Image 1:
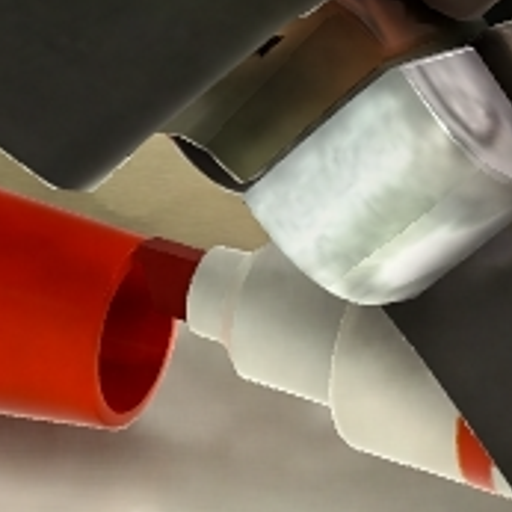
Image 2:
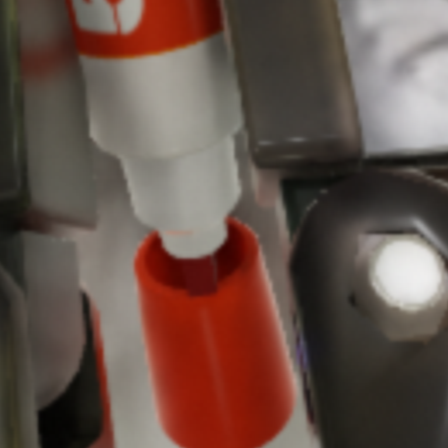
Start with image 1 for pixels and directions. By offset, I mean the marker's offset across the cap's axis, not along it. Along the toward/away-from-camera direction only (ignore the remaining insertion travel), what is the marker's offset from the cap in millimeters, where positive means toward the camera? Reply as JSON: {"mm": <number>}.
{"mm": 3}
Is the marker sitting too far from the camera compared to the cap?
No
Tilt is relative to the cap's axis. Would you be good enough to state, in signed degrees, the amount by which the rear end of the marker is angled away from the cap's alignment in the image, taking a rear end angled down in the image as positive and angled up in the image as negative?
+3°
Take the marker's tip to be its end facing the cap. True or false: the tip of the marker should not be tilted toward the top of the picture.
True
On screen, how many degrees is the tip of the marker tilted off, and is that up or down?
3°, up
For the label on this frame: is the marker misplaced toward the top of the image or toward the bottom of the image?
Top
